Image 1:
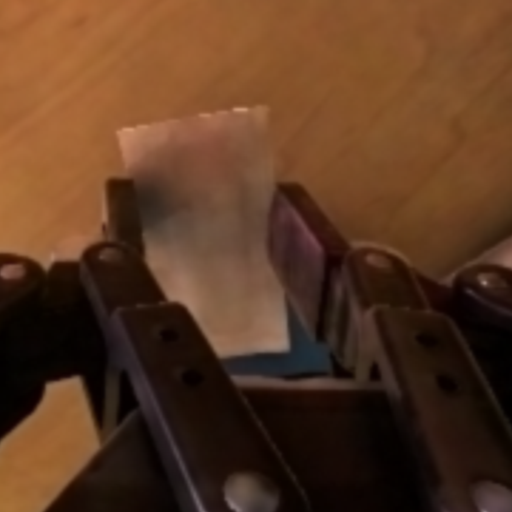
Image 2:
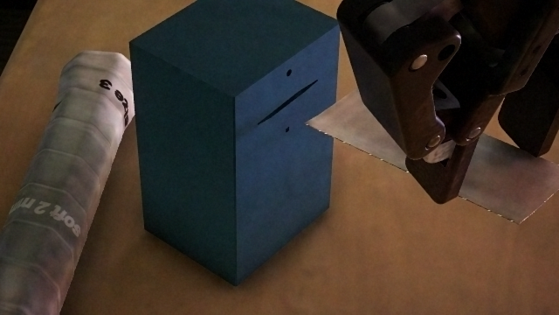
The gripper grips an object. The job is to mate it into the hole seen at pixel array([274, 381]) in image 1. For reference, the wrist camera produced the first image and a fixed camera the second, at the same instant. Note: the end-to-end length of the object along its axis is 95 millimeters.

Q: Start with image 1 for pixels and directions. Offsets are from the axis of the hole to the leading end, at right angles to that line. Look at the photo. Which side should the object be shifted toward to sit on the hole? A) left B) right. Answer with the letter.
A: B
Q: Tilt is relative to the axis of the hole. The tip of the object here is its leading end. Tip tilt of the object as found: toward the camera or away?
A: As found, the tip is tilted 6.3° away from the camera.
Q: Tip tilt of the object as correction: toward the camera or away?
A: As correction, the tip should be tilted 6.3° toward the camera.
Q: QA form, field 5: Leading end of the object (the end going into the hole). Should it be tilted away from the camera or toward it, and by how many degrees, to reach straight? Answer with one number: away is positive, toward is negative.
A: -6.3°
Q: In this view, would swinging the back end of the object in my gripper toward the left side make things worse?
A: No
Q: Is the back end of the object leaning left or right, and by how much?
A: Right, 3.1°
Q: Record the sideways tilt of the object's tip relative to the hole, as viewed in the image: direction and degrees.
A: Left, 3.1°
